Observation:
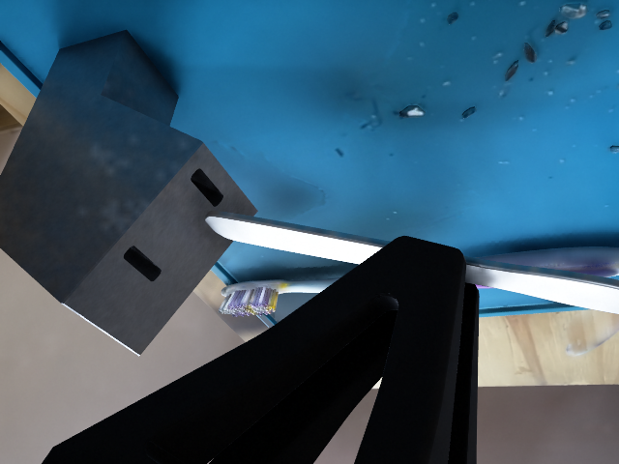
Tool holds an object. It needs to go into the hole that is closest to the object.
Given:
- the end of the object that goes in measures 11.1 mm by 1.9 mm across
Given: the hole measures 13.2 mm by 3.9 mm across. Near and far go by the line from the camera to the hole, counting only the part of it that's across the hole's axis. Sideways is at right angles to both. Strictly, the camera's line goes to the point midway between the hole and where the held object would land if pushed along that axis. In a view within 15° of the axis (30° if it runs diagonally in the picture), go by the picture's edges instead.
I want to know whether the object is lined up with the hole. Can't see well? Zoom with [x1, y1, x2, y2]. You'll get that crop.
[120, 110, 320, 310]
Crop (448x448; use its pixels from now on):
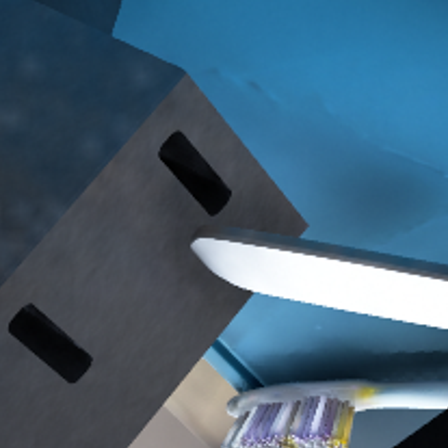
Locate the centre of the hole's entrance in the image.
(196, 174)
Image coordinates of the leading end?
(199, 252)
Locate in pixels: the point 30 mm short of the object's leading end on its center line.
(405, 289)
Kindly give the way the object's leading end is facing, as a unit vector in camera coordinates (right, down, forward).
[-0.79, -0.14, 0.59]
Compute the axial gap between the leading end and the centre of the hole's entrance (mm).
3.5 mm
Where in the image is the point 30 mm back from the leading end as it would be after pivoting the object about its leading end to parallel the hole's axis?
(378, 355)
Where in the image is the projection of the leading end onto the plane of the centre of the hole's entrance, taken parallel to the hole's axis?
(181, 241)
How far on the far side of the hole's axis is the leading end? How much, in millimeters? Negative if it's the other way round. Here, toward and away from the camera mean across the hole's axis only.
+3.1
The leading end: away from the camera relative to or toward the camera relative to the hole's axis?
Away
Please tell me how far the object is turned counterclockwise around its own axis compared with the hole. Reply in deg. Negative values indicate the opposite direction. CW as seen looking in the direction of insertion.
-3.5
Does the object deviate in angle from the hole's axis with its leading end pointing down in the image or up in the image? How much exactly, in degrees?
Down, 13.9°
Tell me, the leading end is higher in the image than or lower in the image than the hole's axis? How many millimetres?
Lower, 7.6 mm
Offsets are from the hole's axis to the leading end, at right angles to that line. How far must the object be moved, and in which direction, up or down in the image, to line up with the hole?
7.6 mm up
